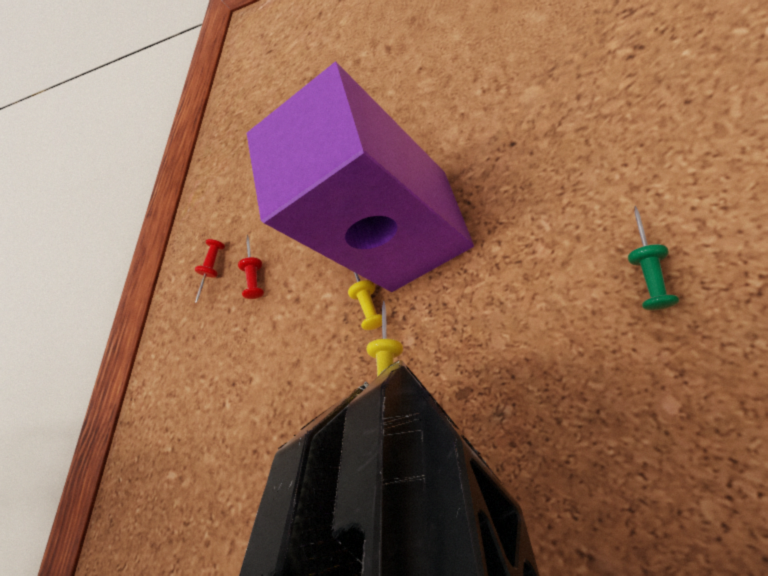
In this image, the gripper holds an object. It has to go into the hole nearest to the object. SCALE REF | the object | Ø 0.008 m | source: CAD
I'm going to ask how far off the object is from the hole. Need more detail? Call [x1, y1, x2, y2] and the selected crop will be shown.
[260, 150, 480, 370]
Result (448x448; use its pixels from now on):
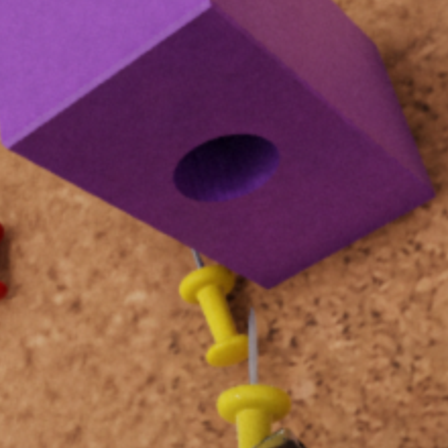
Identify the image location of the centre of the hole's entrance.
[226, 169]
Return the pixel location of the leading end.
[252, 306]
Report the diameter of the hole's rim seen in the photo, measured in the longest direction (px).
109 px
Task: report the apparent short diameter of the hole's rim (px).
63 px
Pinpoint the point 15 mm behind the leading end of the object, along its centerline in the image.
[254, 430]
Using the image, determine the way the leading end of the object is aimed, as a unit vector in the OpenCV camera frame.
[-0.02, -0.86, 0.51]
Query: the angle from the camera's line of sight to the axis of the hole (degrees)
55°
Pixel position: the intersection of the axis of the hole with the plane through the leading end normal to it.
[257, 274]
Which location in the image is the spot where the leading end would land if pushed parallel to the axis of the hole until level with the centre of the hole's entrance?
[223, 204]
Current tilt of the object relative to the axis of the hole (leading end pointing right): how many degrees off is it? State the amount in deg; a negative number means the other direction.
13
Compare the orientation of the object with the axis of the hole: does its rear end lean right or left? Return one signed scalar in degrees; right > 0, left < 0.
-13
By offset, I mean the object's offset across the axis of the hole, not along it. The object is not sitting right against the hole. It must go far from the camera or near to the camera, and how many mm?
Near to the camera, by 6.8 mm.
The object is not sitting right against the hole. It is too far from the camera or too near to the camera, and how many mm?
Too far from the camera, by 6.8 mm.
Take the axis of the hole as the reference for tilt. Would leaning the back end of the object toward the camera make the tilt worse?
Yes
